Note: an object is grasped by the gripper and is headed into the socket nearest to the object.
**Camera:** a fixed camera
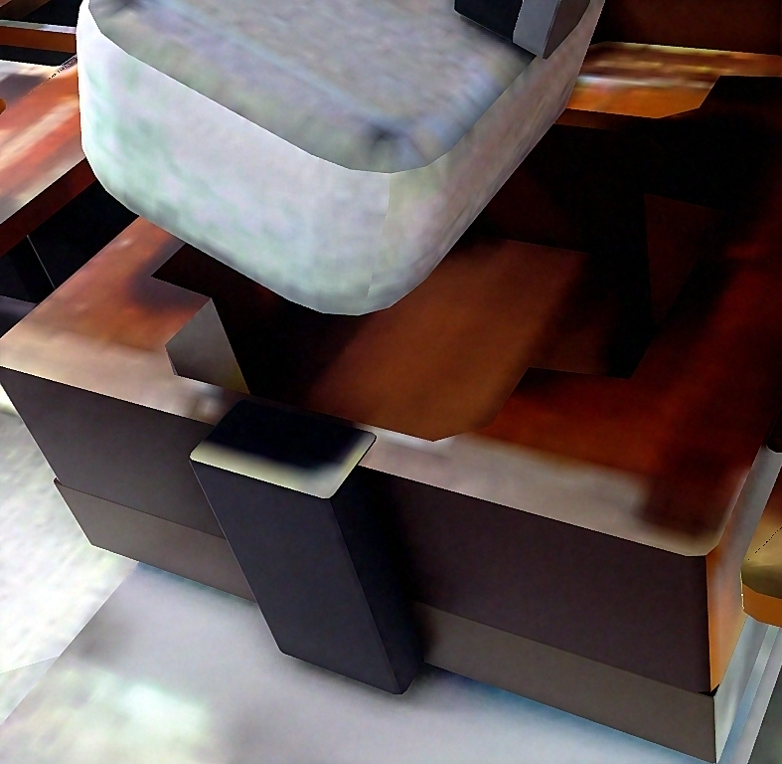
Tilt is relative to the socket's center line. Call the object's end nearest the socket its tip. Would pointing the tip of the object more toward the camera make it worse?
No

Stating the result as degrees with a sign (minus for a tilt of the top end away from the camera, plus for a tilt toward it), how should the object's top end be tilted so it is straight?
-15°

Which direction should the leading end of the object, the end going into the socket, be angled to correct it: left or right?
right

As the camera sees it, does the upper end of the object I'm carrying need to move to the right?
No

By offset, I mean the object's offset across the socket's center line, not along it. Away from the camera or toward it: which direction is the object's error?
Away from the camera.

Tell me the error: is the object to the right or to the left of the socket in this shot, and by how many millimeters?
To the left, 9.2 millimeters

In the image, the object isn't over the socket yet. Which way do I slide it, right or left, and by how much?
Right, 9.2 mm

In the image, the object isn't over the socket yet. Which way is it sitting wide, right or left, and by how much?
Left, 9.2 mm
